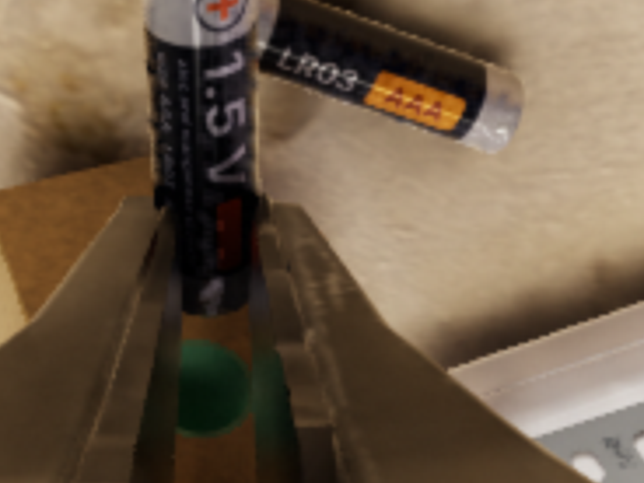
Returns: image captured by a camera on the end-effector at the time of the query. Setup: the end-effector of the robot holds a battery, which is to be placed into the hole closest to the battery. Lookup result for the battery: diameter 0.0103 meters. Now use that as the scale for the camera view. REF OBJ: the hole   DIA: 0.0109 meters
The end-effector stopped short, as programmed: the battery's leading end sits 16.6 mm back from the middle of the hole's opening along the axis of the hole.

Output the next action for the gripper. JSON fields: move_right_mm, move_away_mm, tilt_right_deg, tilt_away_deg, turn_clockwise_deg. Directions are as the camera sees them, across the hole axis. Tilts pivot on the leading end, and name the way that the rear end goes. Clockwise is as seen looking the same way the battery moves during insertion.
{"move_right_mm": 0.3, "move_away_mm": -0.5, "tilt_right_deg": 7, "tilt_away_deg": -4, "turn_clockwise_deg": 0}
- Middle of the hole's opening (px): (198, 387)
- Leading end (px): (209, 281)
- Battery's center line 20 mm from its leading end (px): (204, 126)
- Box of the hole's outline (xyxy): [147, 345, 249, 432]
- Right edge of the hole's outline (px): (249, 394)
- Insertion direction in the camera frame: [-0.10, 0.82, 0.57]
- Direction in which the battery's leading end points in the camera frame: [0.02, 0.87, 0.50]
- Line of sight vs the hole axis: 36.3°
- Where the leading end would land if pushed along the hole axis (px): (196, 383)
